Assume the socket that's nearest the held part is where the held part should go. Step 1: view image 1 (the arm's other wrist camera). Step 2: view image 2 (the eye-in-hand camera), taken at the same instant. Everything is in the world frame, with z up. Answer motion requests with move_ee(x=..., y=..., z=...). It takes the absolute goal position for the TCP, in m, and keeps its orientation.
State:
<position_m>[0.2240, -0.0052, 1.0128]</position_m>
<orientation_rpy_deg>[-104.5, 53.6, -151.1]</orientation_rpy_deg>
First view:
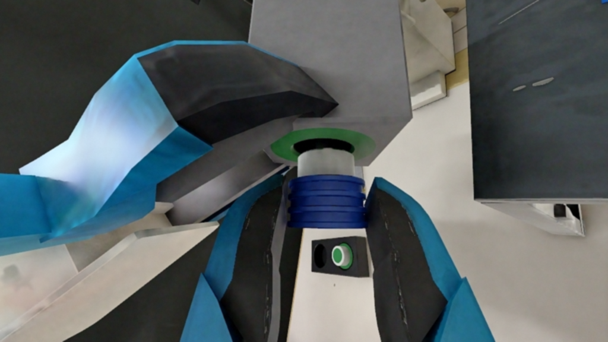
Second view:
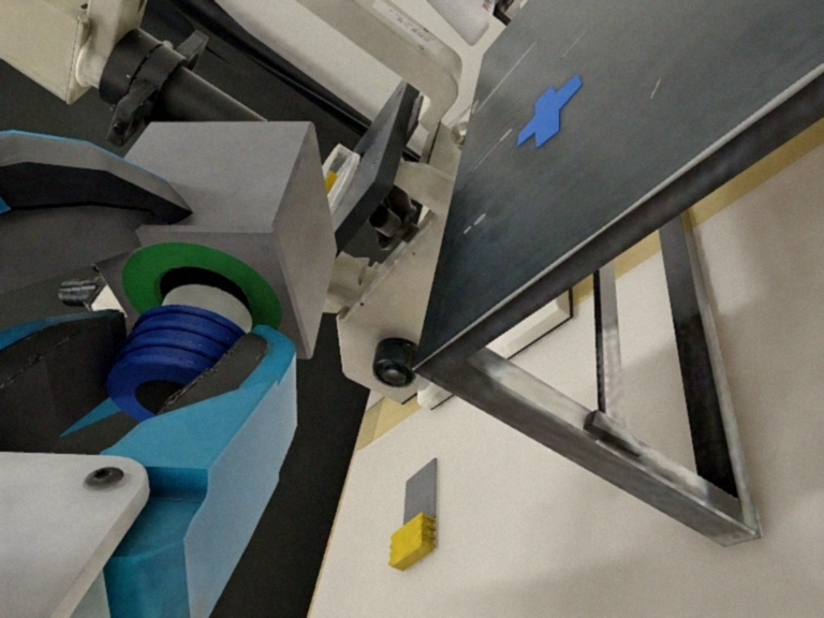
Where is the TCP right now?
[0.2240, -0.0052, 1.0128]
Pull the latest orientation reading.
[-104.5, 53.6, -151.1]
